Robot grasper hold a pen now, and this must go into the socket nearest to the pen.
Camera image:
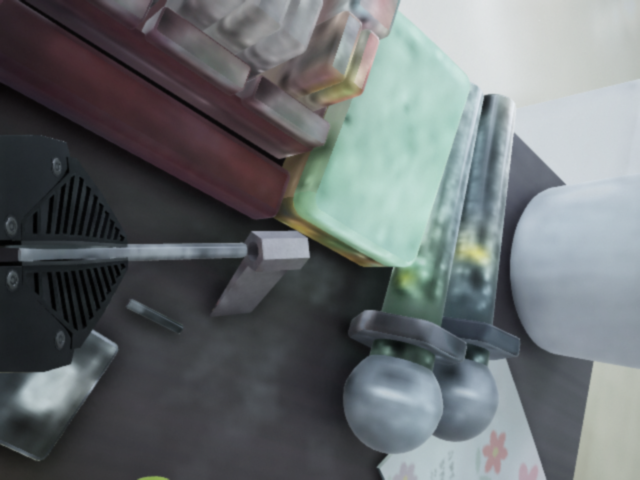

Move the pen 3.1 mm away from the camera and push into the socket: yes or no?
No. That move goes the wrong way. Move the pen 3.1 mm toward the camera. Then guide it straight in.
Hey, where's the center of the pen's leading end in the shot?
(244, 250)
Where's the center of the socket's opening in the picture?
(253, 251)
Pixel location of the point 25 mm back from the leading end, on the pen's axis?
(192, 251)
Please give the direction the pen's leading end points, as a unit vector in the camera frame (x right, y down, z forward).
[0.77, -0.01, 0.64]
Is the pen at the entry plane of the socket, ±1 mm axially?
No
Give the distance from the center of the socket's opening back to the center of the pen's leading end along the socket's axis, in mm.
2.6 mm
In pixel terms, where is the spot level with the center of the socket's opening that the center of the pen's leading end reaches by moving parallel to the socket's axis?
(249, 249)
